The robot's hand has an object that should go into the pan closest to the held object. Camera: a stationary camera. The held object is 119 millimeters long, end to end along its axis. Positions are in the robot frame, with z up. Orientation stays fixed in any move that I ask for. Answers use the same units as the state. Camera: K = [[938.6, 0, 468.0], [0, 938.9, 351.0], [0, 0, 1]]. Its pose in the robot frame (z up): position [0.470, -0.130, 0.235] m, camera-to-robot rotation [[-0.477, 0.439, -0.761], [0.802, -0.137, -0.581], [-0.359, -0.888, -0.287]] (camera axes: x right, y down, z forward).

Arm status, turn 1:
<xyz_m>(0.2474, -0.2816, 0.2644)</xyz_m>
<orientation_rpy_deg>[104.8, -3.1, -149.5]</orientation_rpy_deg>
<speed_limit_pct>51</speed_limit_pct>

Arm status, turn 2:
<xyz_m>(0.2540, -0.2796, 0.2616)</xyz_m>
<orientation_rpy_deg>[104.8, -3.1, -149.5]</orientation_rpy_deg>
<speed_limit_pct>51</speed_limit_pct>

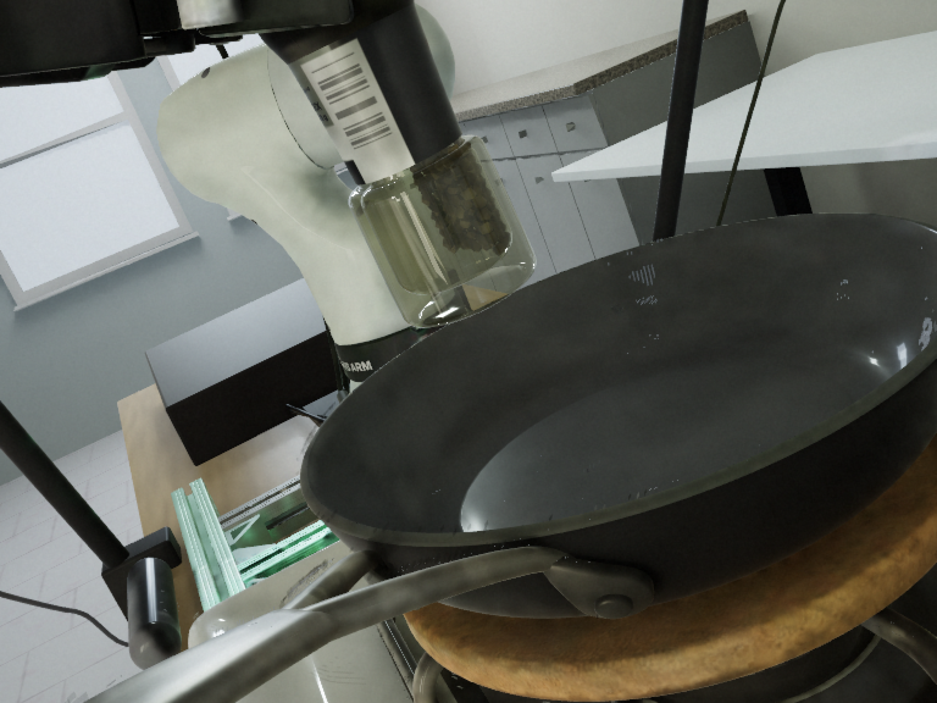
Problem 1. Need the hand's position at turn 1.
(0.2474, -0.2816, 0.2644)
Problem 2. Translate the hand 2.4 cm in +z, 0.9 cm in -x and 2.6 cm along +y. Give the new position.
(0.2450, -0.2536, 0.2856)
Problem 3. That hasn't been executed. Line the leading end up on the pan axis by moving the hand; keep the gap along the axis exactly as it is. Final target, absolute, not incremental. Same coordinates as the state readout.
(0.2283, -0.2572, 0.2616)
